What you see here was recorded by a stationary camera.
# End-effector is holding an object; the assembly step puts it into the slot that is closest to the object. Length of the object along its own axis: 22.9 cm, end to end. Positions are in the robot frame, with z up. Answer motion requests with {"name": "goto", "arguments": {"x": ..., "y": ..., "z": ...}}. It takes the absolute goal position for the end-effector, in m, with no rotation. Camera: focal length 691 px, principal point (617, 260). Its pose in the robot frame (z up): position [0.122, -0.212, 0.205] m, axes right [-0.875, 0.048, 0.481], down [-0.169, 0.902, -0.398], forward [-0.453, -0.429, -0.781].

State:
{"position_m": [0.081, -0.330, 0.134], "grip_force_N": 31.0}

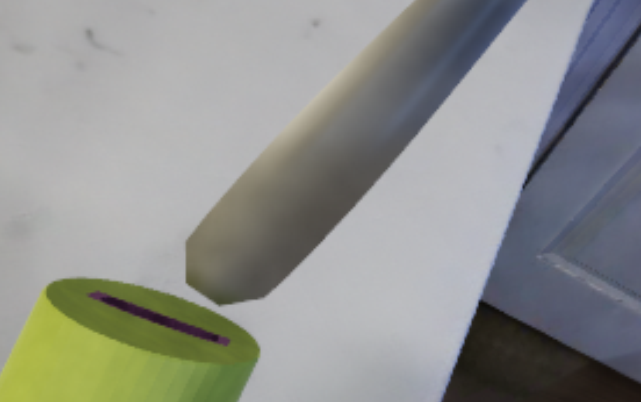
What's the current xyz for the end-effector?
[0.081, -0.330, 0.134]
